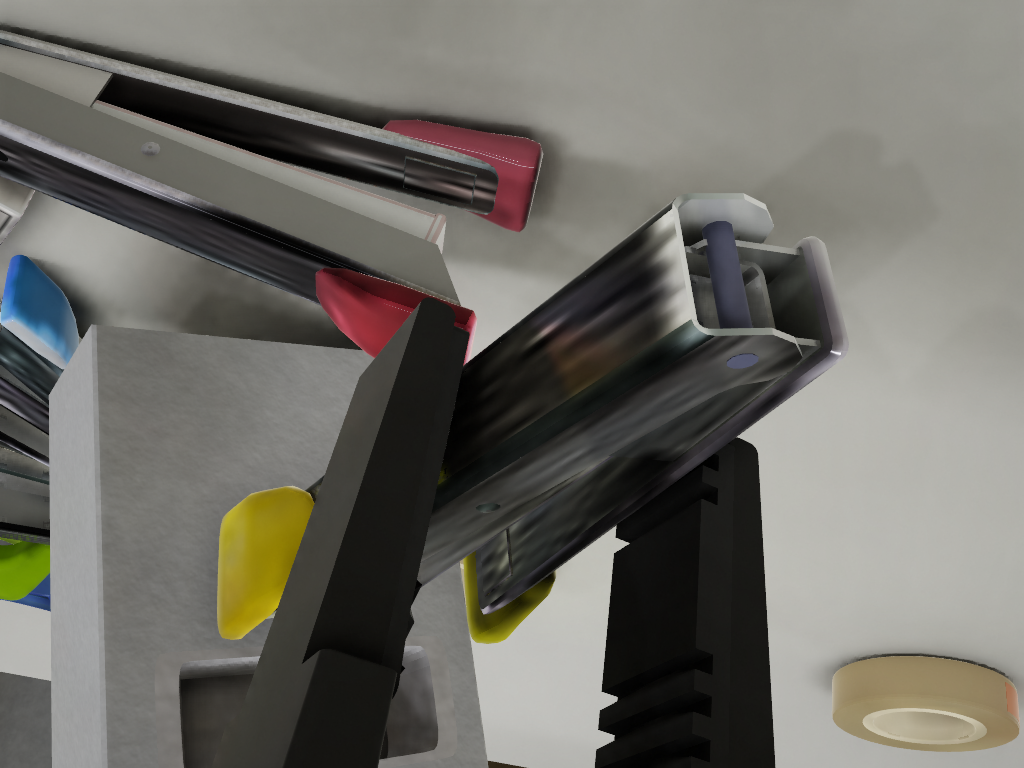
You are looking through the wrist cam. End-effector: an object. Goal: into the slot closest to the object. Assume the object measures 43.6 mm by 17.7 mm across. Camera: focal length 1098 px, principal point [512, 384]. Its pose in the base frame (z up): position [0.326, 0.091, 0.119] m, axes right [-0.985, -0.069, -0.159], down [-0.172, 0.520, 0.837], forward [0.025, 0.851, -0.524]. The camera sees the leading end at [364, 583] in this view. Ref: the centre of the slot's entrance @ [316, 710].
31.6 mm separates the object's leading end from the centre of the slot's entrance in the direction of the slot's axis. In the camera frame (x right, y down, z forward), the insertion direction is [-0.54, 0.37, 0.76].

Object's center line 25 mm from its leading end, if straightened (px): [449, 537]
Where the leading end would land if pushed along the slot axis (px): [282, 627]
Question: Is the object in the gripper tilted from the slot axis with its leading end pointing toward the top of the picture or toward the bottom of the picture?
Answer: Down
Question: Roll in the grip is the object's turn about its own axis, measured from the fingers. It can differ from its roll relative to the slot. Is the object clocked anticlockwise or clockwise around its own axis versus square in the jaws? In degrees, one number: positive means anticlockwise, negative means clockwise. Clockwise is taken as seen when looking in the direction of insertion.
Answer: +16
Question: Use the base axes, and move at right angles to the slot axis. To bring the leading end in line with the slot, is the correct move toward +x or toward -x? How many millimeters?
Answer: 8.3 mm -x
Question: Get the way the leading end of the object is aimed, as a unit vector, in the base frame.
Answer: [0.41, 0.91, 0.01]
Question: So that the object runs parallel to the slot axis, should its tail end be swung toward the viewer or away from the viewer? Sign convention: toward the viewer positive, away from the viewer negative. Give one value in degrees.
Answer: -3
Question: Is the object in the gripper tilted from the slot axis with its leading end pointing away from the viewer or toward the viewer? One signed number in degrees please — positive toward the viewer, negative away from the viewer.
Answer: -3
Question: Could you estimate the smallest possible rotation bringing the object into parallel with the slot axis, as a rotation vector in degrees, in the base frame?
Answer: [-1, 0, -5]
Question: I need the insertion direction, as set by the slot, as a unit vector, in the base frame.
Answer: [0.48, 0.87, 0.00]
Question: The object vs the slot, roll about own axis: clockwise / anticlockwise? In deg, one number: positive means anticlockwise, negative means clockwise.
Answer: -7
